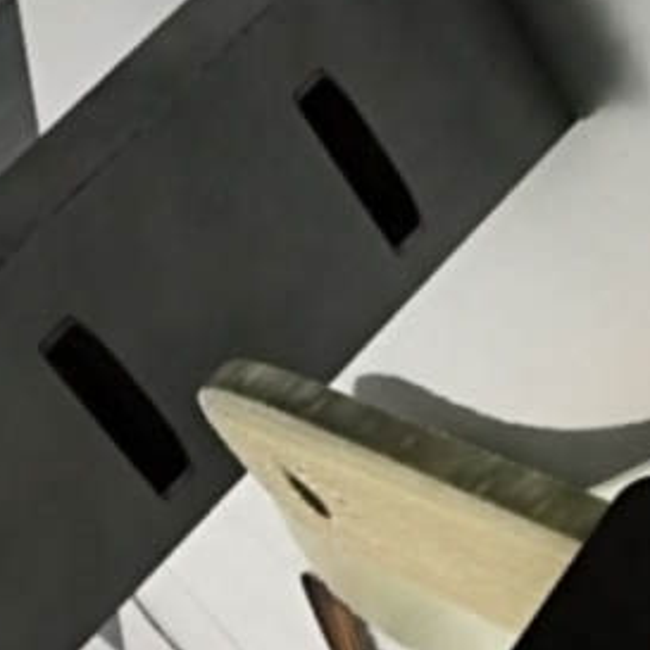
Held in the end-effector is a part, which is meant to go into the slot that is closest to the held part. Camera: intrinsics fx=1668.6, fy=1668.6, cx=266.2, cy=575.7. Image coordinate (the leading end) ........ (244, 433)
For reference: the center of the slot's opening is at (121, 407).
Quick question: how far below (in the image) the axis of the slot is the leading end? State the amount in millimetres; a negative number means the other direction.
+0.2
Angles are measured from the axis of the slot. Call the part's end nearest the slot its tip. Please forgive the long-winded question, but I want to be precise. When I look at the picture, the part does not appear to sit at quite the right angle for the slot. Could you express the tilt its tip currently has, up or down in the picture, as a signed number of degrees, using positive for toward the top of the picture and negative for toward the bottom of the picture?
+5°
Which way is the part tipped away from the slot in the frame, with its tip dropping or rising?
rising
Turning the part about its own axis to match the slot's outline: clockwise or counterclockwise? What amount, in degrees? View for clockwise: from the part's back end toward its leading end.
0°
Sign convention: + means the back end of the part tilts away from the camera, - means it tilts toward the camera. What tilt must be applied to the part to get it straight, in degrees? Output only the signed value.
+4
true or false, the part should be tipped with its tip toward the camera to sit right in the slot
true
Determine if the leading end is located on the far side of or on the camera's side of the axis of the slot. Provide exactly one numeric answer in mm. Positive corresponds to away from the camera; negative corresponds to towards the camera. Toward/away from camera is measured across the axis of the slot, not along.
+2.7
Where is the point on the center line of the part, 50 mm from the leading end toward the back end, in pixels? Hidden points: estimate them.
(458, 518)
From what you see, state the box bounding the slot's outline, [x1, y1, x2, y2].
[46, 326, 187, 490]
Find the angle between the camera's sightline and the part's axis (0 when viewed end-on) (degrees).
28°
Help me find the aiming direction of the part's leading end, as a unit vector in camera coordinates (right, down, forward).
[-0.44, -0.25, 0.86]
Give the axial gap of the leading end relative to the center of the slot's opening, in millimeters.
29.6 mm
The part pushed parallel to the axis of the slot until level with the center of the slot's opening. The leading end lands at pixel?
(138, 412)
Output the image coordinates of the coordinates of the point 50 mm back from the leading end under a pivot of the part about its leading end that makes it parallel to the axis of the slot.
(494, 481)
